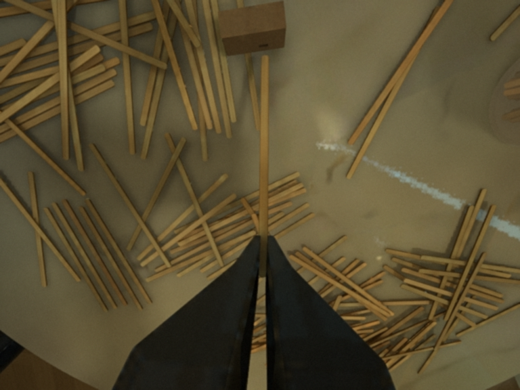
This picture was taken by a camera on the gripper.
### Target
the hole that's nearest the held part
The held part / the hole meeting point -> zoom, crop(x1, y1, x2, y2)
crop(220, 0, 320, 100)
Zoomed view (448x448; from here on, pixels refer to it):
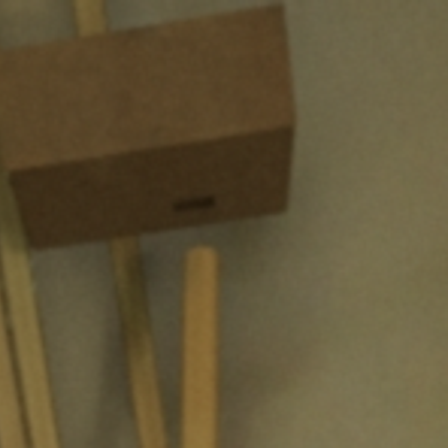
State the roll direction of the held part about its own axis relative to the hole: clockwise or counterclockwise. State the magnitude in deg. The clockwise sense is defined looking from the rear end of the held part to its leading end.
Hard to tell from this view: probably between 15 deg clockwise and 19 deg counterclockwise. A closer look or another angle would help.
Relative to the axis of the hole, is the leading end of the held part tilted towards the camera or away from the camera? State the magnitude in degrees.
Away, 16 deg
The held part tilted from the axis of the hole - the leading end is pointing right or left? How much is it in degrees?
Right, 6 deg
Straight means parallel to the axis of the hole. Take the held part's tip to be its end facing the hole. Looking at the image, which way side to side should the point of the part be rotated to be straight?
Left
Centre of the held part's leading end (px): (201, 250)
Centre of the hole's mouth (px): (194, 204)
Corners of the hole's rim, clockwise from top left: (172, 202), (216, 195), (216, 206), (173, 212)
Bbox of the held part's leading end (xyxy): [185, 246, 217, 254]
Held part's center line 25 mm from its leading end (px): (200, 406)
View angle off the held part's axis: 46 deg
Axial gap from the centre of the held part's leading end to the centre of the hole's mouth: 7.1 mm
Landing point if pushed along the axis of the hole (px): (195, 199)
